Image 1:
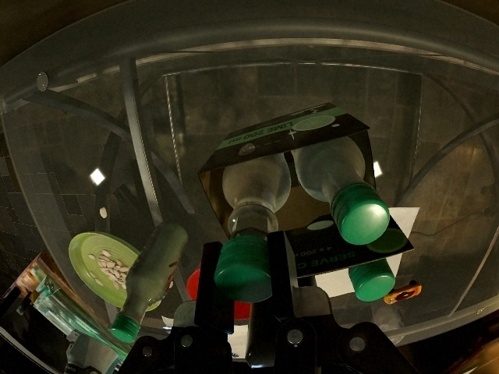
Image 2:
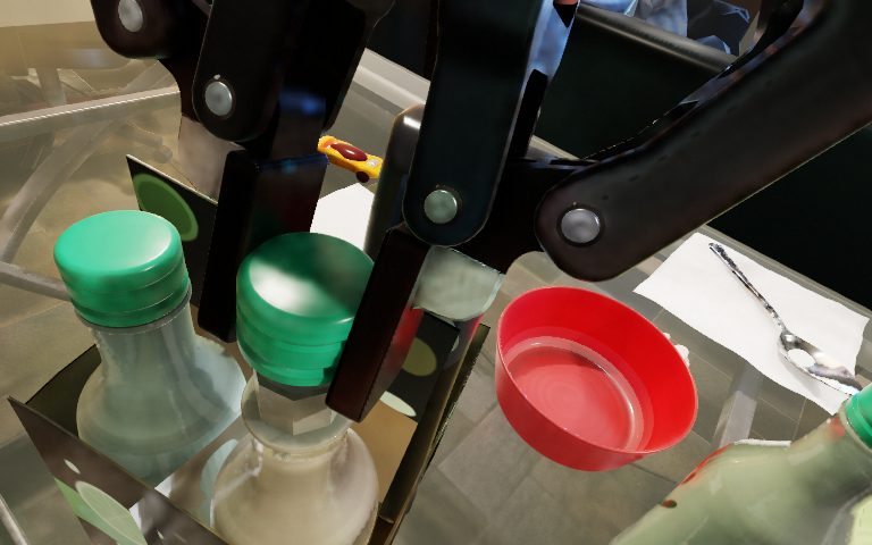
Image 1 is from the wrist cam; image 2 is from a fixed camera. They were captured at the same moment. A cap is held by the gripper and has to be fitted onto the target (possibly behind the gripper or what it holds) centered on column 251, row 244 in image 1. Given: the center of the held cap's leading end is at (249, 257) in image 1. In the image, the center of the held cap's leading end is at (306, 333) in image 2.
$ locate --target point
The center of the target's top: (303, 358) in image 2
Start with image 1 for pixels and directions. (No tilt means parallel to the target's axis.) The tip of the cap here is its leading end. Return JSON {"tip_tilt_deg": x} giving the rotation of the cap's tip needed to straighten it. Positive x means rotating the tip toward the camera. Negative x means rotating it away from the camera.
{"tip_tilt_deg": -3}
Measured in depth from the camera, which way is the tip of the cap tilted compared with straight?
Toward the camera
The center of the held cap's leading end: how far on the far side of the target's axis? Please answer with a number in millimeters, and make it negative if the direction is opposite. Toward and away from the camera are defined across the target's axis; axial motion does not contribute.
+0.2
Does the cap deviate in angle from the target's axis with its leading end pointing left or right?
right
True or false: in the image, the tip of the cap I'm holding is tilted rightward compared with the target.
True
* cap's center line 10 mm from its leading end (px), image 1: (246, 274)
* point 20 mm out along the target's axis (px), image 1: (248, 275)
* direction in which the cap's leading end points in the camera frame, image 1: [0.09, -0.47, 0.88]
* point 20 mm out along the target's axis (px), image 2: (305, 291)
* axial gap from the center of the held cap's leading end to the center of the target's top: 8.5 mm
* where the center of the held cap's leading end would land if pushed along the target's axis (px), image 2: (305, 359)
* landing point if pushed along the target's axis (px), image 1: (250, 244)
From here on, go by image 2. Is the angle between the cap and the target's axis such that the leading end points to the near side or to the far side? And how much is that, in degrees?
0 degrees
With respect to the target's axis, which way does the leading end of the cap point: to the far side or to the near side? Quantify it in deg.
0 degrees
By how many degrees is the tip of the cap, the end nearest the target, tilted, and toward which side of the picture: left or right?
3° to the left
